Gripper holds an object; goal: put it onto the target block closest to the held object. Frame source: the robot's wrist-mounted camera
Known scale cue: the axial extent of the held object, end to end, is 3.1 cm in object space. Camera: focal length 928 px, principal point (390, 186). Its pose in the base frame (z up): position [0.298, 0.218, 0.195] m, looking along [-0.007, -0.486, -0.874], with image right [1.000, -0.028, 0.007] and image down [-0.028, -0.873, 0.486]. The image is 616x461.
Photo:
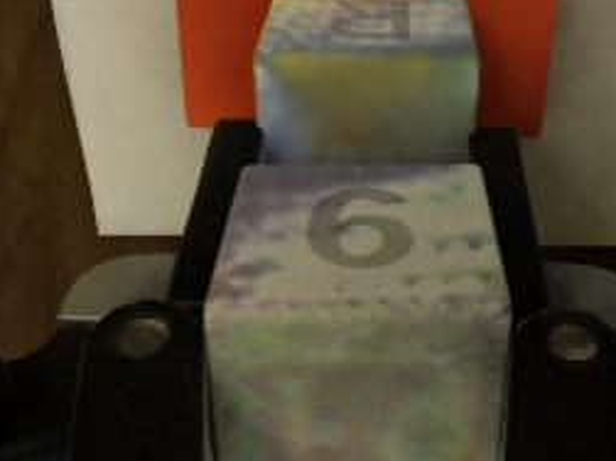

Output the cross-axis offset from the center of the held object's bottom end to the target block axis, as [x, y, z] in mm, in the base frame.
[0.7, 9.4, 0.0]

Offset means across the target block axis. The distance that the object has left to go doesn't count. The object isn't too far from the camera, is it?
Yes, it is.

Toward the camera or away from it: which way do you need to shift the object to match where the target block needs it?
Toward

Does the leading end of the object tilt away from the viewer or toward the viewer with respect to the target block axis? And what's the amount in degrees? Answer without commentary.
0 degrees

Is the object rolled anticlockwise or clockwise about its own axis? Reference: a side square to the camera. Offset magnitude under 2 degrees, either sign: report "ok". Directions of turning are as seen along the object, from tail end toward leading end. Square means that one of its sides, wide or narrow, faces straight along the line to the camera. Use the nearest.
ok

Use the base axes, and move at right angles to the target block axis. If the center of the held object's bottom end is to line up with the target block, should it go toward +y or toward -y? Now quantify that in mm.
9 mm +y

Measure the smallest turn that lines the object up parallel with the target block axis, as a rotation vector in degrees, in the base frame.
[0, 0, 0]

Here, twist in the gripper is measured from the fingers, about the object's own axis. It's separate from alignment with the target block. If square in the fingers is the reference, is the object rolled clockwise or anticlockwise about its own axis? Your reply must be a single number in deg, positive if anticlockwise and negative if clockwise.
1

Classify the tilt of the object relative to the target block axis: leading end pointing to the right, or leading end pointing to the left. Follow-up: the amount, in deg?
0 degrees

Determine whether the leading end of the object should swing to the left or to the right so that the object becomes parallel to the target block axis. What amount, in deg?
0 degrees

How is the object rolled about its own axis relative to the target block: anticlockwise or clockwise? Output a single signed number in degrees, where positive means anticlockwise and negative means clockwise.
1

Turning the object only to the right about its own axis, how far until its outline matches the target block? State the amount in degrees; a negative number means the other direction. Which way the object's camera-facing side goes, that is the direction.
1
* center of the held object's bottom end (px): (361, 262)
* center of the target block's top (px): (365, 157)
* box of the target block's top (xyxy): [251, 53, 481, 250]
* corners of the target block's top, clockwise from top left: (251, 53), (481, 58), (466, 250), (261, 246)
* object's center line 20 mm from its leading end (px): (359, 361)
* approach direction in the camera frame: [-0.01, -0.49, 0.87]
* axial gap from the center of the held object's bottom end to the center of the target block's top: 12 mm
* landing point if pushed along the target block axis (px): (363, 216)
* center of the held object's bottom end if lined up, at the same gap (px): (364, 199)
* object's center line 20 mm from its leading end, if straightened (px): (358, 362)
